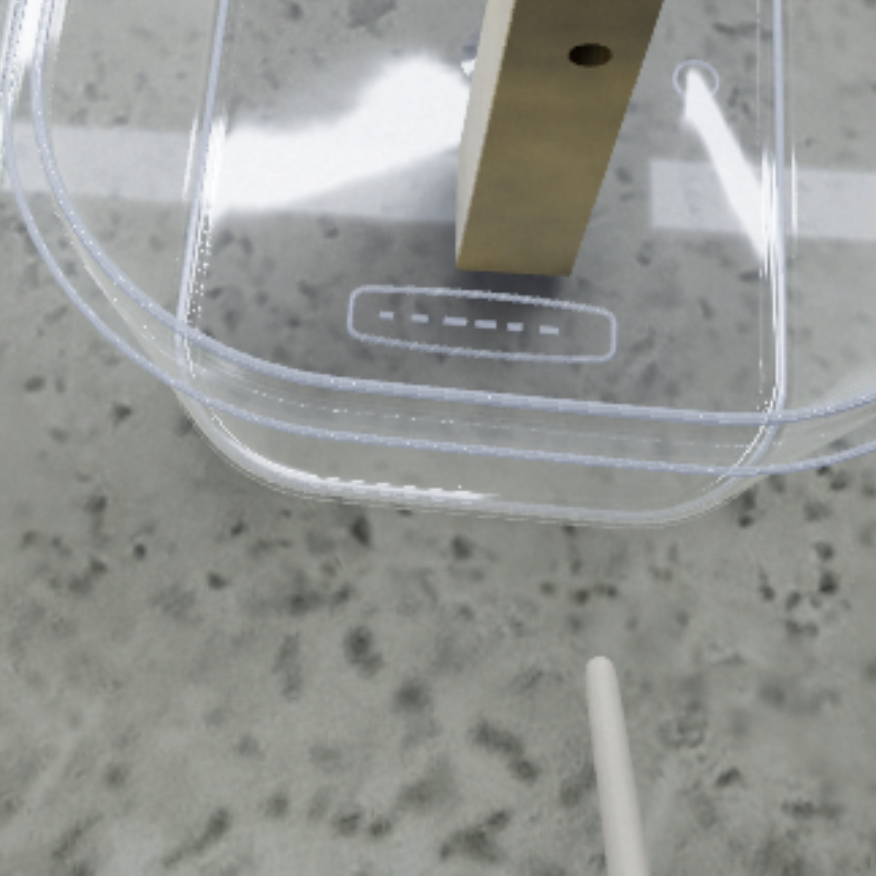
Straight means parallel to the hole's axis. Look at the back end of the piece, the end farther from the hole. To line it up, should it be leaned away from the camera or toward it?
Away
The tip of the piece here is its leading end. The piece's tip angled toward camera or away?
away
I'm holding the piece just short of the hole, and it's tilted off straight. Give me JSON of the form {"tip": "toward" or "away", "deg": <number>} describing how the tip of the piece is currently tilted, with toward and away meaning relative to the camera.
{"tip": "away", "deg": 3.0}
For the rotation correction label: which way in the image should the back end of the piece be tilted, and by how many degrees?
Left, 7.4°
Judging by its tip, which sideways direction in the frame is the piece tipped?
Left
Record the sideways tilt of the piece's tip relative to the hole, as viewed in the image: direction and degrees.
Left, 7.4°
